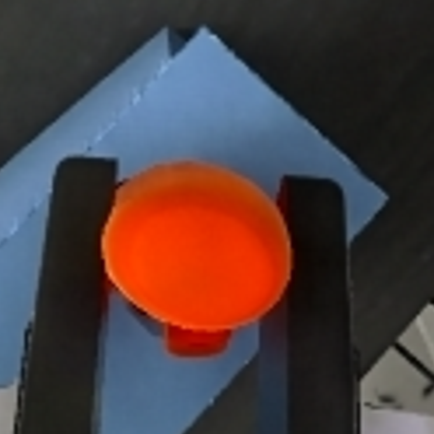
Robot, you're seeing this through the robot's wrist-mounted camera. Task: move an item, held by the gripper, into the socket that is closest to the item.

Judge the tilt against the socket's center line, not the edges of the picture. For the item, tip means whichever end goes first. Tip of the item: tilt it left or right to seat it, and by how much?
Left by 5°
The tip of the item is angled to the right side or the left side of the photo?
It is angled to the right side.
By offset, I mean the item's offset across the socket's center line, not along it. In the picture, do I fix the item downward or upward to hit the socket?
Fix it downward in the picture.
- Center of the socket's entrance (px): (175, 244)
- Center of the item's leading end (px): (184, 224)
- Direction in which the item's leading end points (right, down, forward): [-0.08, 0.10, 0.99]
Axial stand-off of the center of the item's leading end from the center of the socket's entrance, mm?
Hard to tell from nearly end-on: roughly 0 to 7 mm. A look from the side would help.
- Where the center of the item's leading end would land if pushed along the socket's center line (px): (183, 224)
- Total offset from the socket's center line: 3 mm
